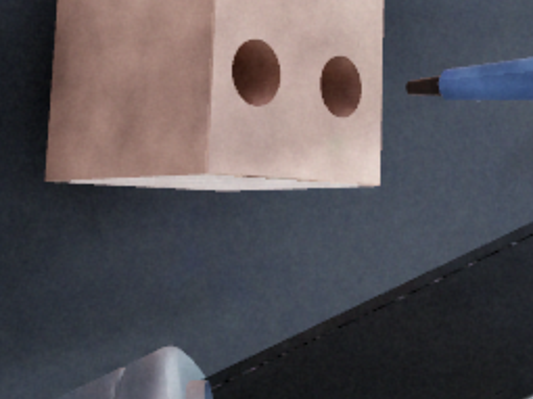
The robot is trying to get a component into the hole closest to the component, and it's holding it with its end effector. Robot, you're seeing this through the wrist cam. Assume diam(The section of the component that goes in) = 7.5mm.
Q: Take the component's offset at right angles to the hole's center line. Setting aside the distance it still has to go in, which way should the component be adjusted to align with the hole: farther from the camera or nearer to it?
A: Farther
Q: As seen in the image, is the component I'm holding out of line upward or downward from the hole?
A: downward
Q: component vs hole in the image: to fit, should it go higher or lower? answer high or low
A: high
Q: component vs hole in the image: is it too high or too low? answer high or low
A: low
